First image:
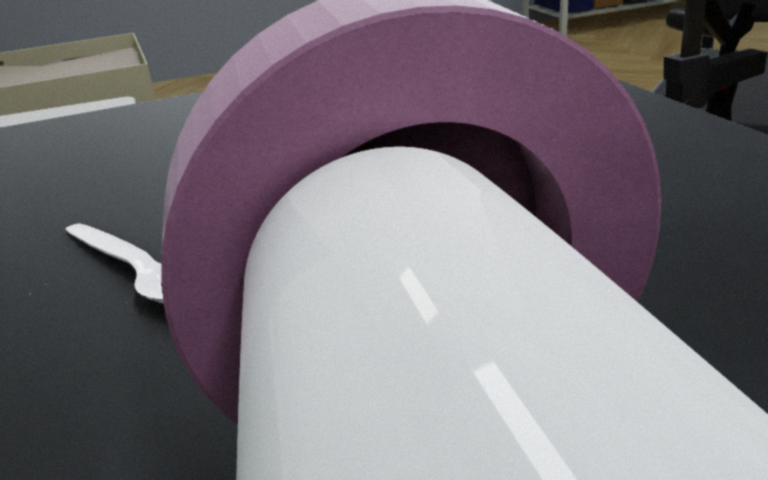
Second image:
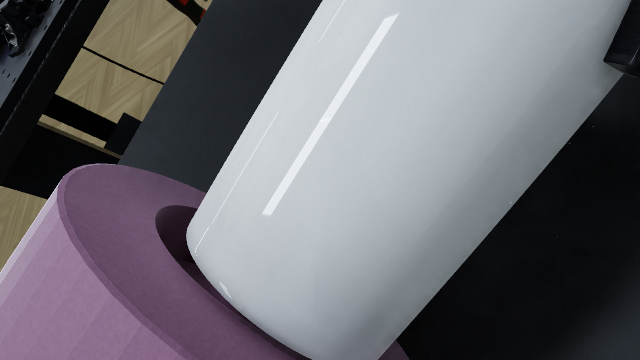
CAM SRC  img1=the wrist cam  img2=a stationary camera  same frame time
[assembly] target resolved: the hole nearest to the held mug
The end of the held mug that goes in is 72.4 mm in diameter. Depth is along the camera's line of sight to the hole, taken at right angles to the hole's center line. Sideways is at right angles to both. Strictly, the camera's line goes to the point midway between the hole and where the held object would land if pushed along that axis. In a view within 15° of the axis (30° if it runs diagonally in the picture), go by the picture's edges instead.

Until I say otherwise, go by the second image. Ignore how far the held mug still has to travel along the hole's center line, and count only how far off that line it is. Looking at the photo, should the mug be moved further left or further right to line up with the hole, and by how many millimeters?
Further left, 7.8 mm
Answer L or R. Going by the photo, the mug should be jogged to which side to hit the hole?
L
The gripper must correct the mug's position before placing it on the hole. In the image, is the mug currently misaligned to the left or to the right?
To the right
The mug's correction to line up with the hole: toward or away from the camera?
Away
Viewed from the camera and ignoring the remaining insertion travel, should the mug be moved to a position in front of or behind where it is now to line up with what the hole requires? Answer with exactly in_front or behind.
behind
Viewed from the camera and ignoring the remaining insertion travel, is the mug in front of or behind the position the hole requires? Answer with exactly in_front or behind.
in_front
